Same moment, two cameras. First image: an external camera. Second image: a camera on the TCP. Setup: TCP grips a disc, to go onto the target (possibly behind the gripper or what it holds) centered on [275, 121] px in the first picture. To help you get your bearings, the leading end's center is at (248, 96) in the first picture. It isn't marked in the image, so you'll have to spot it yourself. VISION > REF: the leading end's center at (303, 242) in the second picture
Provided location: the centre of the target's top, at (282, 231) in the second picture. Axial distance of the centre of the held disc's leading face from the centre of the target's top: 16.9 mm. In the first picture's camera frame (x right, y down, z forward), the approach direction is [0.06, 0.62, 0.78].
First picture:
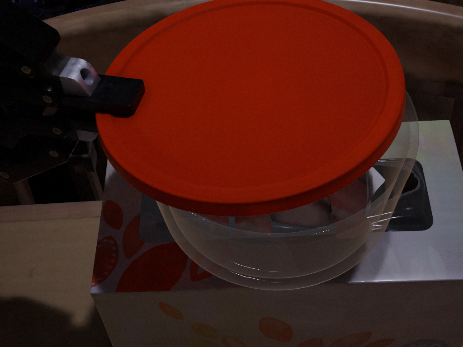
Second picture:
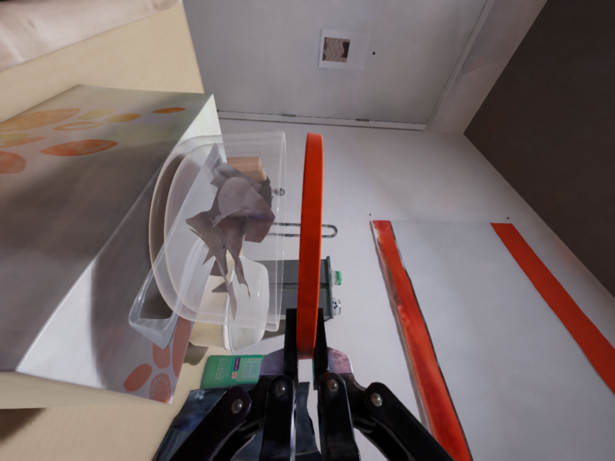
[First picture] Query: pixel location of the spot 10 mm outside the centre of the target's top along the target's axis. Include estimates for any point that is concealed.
(275, 108)
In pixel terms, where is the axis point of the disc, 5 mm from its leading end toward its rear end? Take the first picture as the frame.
(247, 89)
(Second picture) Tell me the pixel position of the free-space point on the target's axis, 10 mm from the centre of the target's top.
(294, 231)
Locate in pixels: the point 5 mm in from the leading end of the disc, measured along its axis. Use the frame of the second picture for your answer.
(309, 243)
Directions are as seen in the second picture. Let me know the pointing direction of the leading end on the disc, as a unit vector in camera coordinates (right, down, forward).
[-1.00, -0.04, 0.01]
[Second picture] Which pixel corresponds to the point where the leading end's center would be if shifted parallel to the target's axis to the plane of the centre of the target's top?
(281, 242)
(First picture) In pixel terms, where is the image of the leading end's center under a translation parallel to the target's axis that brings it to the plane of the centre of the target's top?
(249, 119)
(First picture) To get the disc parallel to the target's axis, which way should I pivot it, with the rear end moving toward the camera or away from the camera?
toward
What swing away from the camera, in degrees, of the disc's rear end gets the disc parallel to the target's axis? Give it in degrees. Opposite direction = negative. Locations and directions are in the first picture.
-3
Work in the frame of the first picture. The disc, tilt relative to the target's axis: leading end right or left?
right
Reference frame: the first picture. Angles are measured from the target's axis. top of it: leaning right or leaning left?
left
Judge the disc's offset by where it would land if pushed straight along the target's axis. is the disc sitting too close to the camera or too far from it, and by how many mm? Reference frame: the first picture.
too far from the camera, 2.3 mm
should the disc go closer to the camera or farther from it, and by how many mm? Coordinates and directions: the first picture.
closer to the camera, 2.3 mm
